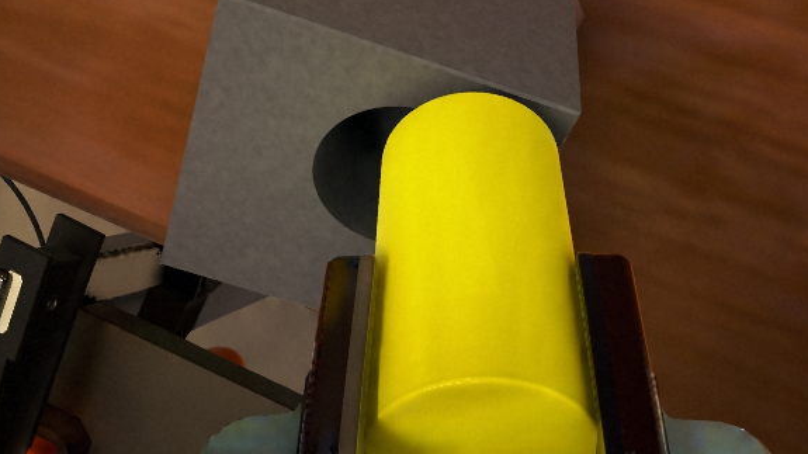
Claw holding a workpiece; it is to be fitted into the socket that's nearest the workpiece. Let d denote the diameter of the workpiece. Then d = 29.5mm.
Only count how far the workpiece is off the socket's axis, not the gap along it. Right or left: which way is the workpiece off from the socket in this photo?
It's off to the right.
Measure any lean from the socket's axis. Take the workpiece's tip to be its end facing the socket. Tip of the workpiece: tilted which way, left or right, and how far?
4° to the left
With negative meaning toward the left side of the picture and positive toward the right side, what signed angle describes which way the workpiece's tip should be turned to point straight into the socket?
+4°
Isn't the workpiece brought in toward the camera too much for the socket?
Yes
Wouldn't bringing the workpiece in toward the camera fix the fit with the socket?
No
